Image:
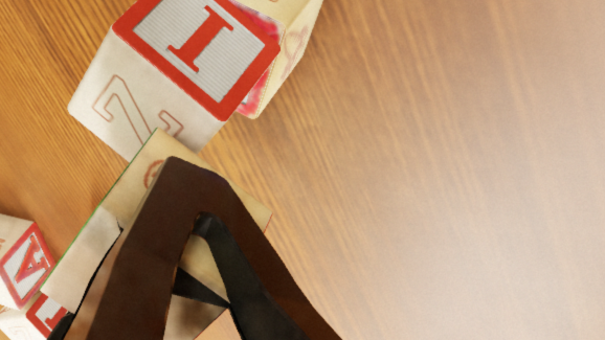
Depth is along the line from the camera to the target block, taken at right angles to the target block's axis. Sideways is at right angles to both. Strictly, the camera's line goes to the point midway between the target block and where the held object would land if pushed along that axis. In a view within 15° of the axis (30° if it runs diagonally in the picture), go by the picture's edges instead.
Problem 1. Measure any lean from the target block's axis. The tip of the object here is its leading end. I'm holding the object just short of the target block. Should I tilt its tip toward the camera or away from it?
Toward the camera.
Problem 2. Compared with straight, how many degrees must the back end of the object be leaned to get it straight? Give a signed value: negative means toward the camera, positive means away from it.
+13.7°
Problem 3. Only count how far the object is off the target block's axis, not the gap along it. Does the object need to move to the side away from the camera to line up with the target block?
No
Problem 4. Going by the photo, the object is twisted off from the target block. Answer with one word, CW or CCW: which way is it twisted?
CCW
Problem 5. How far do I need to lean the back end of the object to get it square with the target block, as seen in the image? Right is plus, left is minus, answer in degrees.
-2.6°
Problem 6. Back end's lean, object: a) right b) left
a
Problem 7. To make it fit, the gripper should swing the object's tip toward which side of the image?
Right
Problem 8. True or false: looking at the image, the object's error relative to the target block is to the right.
True
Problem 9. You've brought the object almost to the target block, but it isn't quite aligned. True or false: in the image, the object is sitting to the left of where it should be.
False
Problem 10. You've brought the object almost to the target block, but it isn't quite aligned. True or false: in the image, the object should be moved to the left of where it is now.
True
